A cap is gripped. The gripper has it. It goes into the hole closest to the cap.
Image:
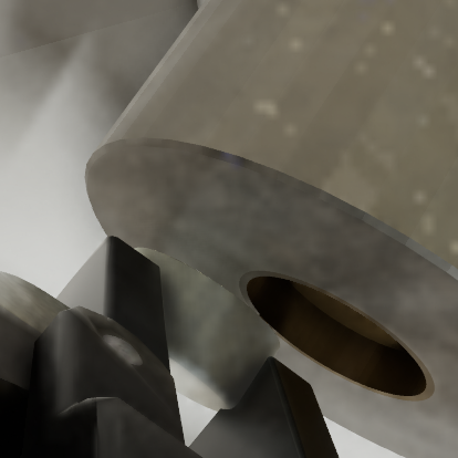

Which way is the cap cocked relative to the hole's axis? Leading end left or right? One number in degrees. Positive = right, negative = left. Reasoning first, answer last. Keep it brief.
Leading end at (205,299)
10 mm back along its center line: (160,366)
If it were straight, that would be at (161,366)
The difference has a component of 1.1 px left
At about 8.27 px/mm, that's 1.1 / 8.27 = 0.1 mm
Its rear end leans asin(0.1 / 10) = 1° that way, so its leading end points right
So: 1
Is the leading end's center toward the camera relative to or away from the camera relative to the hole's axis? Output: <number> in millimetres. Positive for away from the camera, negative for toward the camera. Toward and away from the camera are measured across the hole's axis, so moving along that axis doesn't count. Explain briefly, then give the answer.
Leading end at (205,299), hole at (334,337)
Gap along the axis ≈ 3.0 mm
Pushed straight in, it lands at (218,280)
Its miss has a component of 13.4 px away from the camera
Scale that way ≈ 2.45 px/mm
Offset = 13.4 / 2.45 = 5.5 mm
So: 5.5
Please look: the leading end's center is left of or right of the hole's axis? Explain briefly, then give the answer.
Leading end at (205,299), hole at (334,337)
Gap along the axis ≈ 3.0 mm
Pushed straight in, it lands at (218,280)
Its miss has a component of 129.0 px left
Scale that way ≈ 8.19 px/mm
Offset = 129.0 / 8.19 = 15.8 mm
So: Left
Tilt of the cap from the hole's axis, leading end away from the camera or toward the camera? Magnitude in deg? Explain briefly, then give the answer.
Leading end at (205,299)
10 mm back along its center line: (160,366)
If it were straight, that would be at (161,366)
The difference has a component of 1.1 px away from the camera
At about 1.83 px/mm, that's 1.1 / 1.83 = 0.6 mm
Its rear end leans asin(0.6 / 10) = 3° that way, so its leading end points toward the camera
So: Toward, 3°
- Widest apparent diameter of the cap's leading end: 177 px
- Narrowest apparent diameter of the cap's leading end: 39 px
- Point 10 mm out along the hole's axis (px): (292,407)
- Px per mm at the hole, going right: 8.4
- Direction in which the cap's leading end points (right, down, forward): [0.53, -0.80, 0.30]
